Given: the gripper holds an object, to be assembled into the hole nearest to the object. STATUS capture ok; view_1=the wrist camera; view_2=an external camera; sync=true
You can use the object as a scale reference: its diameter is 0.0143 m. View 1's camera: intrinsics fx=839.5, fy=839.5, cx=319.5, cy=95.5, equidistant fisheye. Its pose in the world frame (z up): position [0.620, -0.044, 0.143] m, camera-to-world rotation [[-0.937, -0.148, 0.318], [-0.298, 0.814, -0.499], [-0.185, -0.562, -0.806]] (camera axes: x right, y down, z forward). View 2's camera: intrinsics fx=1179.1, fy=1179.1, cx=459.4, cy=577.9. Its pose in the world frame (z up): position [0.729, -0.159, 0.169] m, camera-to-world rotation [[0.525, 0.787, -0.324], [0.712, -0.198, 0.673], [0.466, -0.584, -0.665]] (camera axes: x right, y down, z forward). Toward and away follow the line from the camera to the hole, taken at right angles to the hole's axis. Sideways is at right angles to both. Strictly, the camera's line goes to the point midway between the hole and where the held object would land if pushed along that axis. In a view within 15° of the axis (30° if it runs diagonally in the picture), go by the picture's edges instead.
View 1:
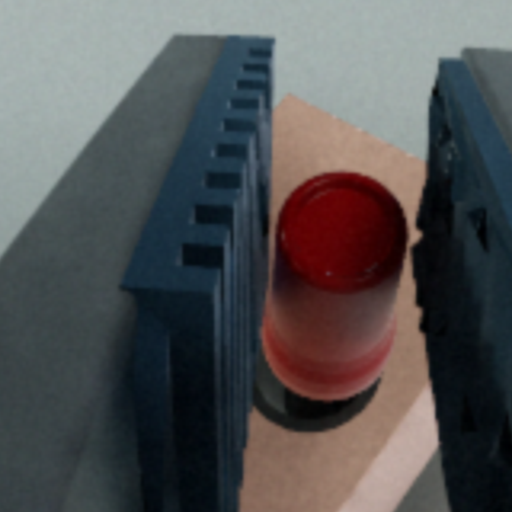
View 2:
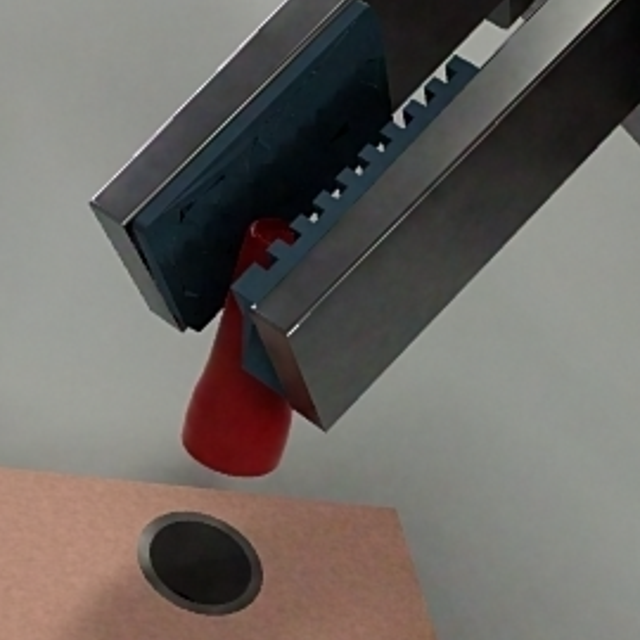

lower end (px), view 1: [327, 338]
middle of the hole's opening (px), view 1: [311, 363]
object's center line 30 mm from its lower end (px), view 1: [341, 238]
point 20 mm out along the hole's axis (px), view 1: [276, 312]
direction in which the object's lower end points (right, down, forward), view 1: [-0.03, 0.52, 0.85]
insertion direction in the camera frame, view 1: [0.18, 0.56, 0.81]
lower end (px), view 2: [231, 447]
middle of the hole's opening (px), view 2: [201, 562]
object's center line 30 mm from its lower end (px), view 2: [284, 254]
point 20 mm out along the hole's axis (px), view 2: [248, 475]
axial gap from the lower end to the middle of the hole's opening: 18.6 mm
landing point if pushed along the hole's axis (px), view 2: [189, 528]
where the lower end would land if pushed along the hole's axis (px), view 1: [352, 382]
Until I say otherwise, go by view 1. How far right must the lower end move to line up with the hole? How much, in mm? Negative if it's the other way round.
-3.2
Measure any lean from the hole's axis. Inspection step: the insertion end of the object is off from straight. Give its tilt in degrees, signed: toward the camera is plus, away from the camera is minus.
-9°
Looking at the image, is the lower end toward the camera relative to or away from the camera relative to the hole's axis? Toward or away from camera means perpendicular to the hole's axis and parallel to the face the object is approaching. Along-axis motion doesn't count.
toward
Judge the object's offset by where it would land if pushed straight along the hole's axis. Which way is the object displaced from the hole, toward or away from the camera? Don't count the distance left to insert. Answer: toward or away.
toward
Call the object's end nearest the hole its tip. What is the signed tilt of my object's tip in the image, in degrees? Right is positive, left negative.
-9°
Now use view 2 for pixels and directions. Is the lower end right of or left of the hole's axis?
left
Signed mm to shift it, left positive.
-3.8 mm
